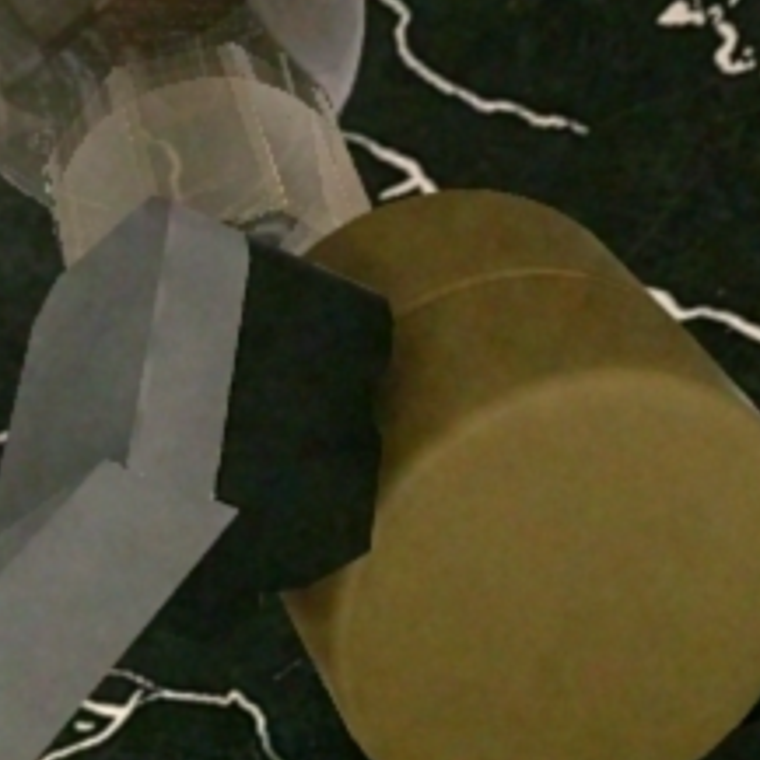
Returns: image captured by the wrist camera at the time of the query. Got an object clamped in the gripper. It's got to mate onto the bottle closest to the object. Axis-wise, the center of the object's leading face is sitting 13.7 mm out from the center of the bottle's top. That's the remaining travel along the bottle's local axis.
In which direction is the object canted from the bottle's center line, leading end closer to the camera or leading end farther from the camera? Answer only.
Farther

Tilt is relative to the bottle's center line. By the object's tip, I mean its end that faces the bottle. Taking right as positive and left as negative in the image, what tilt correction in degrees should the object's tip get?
7°

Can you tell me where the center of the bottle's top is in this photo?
(241, 335)

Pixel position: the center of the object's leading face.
(435, 393)

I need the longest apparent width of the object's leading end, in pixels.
448

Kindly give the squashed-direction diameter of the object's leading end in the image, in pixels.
376

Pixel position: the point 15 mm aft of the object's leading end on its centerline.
(514, 507)

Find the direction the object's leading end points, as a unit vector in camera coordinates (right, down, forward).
[-0.28, -0.33, 0.90]

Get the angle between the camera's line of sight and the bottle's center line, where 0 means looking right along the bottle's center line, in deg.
36

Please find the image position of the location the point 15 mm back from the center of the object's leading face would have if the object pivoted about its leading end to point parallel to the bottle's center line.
(493, 540)

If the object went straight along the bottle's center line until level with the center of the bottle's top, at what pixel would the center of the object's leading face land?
(390, 280)

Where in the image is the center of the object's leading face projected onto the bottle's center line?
(274, 453)

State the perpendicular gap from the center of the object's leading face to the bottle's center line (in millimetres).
11.3
